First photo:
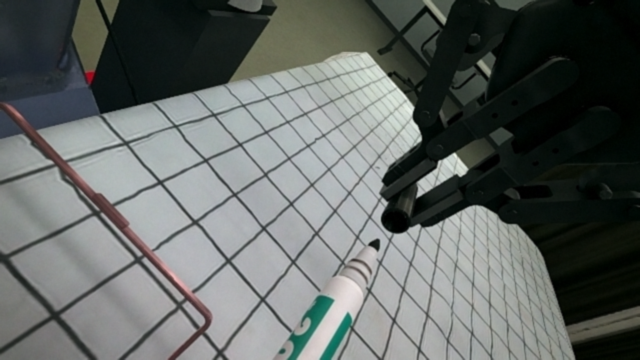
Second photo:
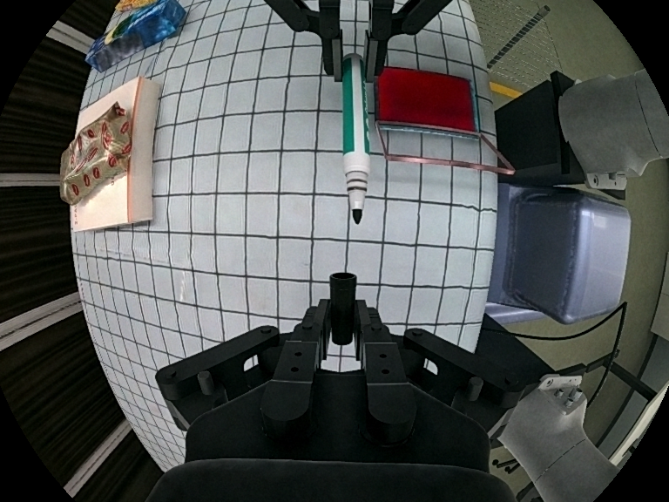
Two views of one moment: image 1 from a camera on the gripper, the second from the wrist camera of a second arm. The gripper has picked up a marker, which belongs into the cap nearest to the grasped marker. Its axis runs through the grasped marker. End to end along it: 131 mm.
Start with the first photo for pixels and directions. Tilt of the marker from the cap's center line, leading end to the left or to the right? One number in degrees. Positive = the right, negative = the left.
8

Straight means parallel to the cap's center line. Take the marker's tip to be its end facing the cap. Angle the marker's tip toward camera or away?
away

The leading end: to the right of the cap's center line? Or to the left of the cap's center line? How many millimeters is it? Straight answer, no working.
Left, 4.5 mm

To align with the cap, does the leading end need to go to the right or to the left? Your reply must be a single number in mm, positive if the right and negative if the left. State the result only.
4.5

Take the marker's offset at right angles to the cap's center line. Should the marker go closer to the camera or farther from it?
Farther

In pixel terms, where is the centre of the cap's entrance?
[395, 221]

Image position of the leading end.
[378, 239]

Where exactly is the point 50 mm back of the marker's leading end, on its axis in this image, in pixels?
[320, 331]

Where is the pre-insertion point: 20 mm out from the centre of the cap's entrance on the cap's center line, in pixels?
[387, 242]

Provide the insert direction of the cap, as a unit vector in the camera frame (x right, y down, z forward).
[0.37, -0.40, 0.84]

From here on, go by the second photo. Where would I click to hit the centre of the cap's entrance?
[343, 275]

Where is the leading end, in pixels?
[357, 224]

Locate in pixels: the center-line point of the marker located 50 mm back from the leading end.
[356, 144]

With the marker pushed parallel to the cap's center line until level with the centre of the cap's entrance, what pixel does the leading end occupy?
[356, 277]

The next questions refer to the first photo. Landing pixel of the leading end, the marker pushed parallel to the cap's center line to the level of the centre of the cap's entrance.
[391, 208]
